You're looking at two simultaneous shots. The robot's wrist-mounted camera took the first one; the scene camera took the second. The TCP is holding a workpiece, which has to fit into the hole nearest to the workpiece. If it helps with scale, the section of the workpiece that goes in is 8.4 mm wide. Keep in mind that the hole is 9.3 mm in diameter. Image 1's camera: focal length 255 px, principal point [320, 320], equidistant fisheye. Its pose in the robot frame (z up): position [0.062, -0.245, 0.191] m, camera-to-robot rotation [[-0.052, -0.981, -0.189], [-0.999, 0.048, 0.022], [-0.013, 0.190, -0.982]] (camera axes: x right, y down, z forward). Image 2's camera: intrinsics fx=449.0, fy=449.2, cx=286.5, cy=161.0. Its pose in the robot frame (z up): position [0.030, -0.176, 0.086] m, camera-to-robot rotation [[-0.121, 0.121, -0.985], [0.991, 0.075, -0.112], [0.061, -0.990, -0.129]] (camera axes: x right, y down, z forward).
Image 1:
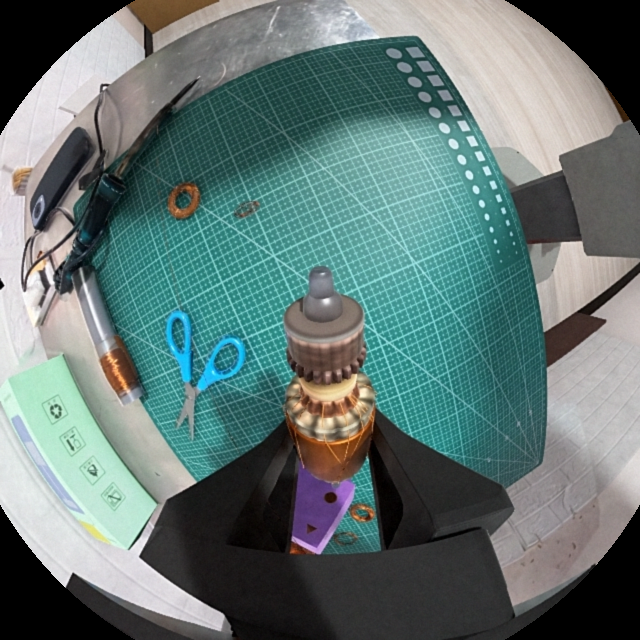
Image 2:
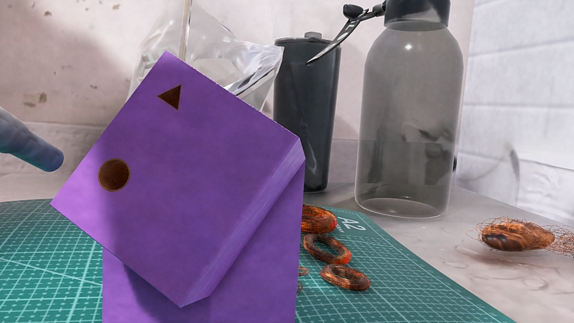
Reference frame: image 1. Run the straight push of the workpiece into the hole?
No. Tilt the workpiece's rear end 8° away from the camera, pivoting on its leading end. Shift the workpiece 4.1 mm left and 0.6 mm towards the camera. Then push it straight in.
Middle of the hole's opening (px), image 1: [330, 497]
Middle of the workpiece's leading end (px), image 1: [335, 484]
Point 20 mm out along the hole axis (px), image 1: [330, 487]
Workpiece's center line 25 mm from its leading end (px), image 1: [335, 473]
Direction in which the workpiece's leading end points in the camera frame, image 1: [0.07, 0.80, 0.59]
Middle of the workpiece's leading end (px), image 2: [53, 161]
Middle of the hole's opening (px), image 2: [114, 174]
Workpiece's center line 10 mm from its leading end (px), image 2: [29, 147]
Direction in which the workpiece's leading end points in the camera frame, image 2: [0.06, 0.32, 0.95]
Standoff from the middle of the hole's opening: 23.9 mm
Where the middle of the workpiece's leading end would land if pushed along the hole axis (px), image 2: [101, 175]
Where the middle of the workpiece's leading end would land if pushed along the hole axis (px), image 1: [336, 496]
